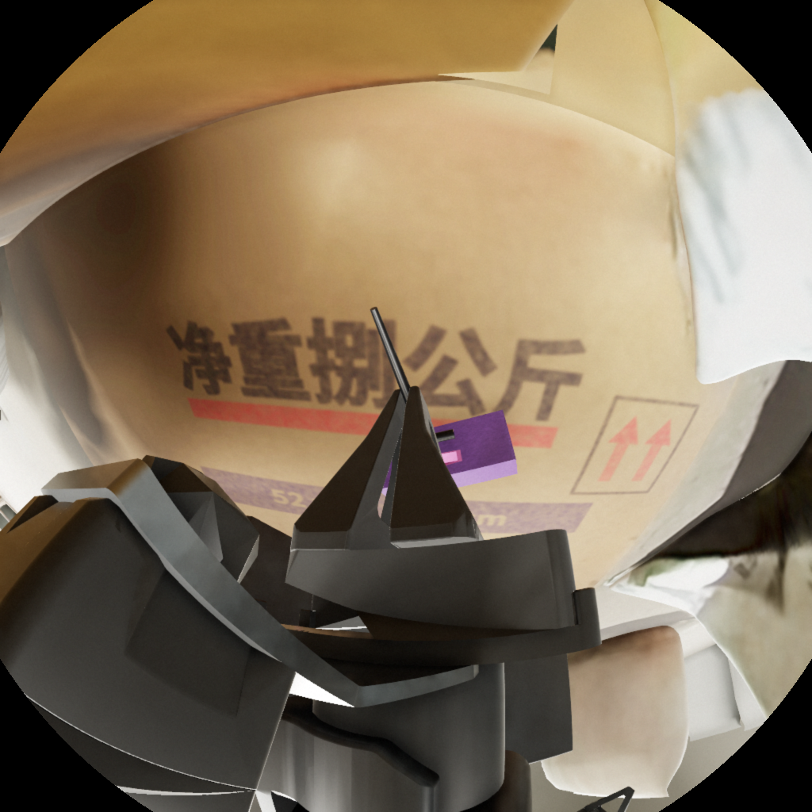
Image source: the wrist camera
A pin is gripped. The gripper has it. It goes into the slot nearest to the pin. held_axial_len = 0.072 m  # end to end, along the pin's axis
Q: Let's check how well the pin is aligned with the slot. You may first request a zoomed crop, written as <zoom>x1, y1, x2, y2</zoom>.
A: <zoom>310, 200, 590, 480</zoom>
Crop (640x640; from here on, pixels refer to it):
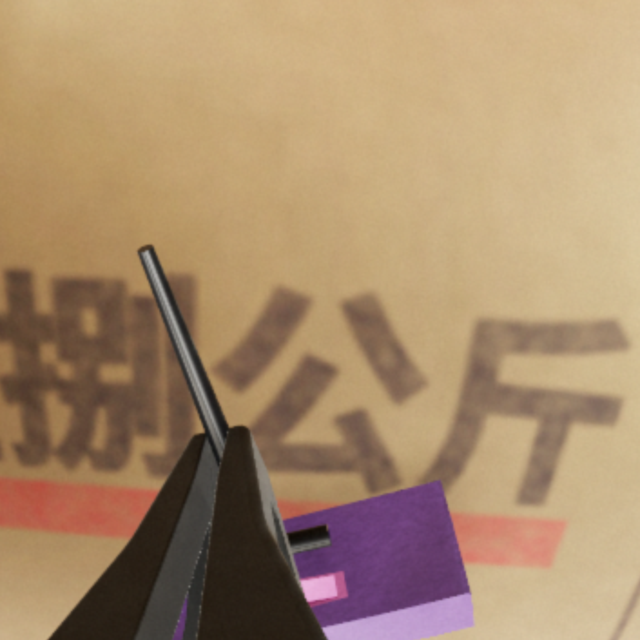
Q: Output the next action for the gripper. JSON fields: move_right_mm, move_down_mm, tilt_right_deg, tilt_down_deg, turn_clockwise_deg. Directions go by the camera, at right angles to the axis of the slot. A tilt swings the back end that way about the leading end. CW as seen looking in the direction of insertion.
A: {"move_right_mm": -4.7, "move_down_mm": -1.3, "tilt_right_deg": -1, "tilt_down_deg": 16, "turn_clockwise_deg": 0}
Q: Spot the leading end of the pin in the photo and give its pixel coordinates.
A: (267, 556)
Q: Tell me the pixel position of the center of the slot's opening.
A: (276, 599)
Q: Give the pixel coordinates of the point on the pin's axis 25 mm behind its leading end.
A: (232, 469)
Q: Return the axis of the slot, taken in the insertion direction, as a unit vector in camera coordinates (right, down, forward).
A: [0.33, 0.53, 0.78]
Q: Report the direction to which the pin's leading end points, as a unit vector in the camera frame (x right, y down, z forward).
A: [0.30, 0.74, 0.61]
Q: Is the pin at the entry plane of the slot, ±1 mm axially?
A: no
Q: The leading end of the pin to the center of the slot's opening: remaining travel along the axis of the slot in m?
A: 0.0246 m
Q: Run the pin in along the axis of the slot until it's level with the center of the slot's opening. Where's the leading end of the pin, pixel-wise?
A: (295, 601)
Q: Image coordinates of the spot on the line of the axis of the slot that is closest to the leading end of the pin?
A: (246, 554)
